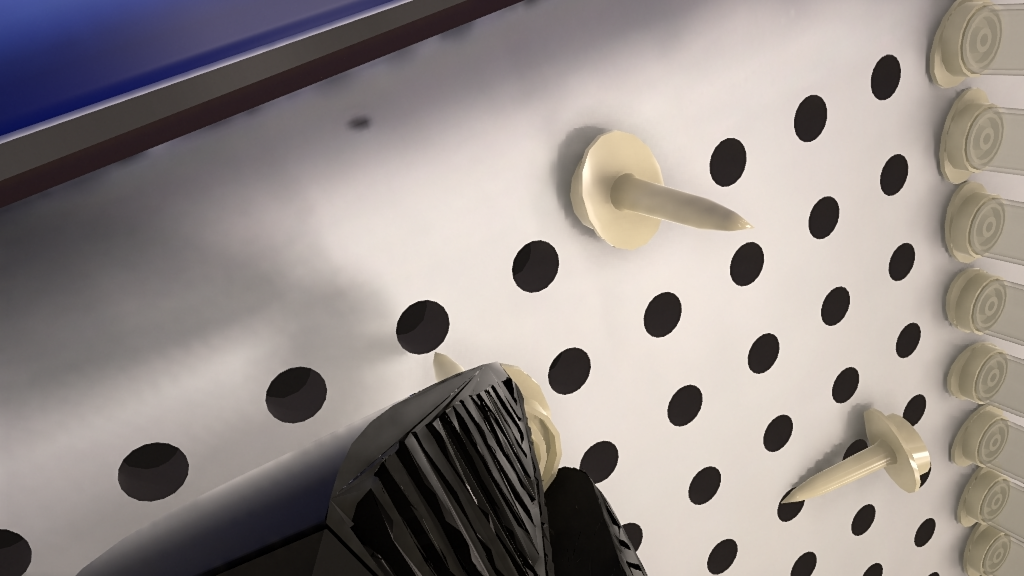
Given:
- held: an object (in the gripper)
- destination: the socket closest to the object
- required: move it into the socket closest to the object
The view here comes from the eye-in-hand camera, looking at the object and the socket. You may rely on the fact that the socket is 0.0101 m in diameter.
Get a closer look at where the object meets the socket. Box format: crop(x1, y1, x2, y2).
crop(330, 260, 480, 410)
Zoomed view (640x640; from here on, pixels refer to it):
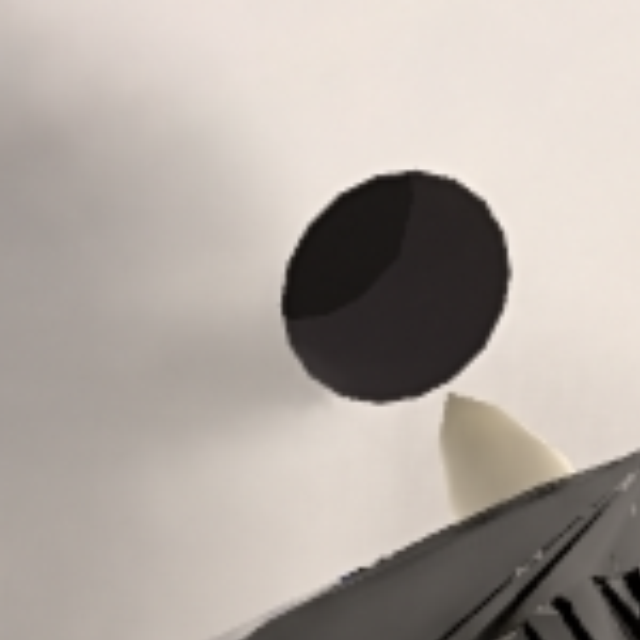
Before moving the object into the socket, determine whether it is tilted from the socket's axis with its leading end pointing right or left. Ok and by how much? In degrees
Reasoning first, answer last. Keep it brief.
Leading end at (447, 391)
10 mm back along its center line: (508, 490)
If it were straight, that would be at (547, 479)
The difference has a component of 38.6 px left
At about 24.32 px/mm, that's 38.6 / 24.32 = 1.6 mm
Its back end leans asin(1.6 / 10) = 9° that way, so its leading end points right
Final answer: 9° right
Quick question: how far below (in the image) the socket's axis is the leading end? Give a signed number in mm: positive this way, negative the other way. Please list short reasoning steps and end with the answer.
Leading end at (447, 391), socket at (398, 288)
Gap along the axis ≈ 3.8 mm
Pushed straight in, it lands at (412, 361)
Its miss has a component of 75.4 px down in the image
Scale that way ≈ 22.27 px/mm
Offset = 75.4 / 22.27 = 3.4 mm
Final answer: 3.4
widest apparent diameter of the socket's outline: 248 px
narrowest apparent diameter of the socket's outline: 211 px
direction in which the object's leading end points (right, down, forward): [-0.32, -0.31, 0.90]
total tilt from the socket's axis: 9°
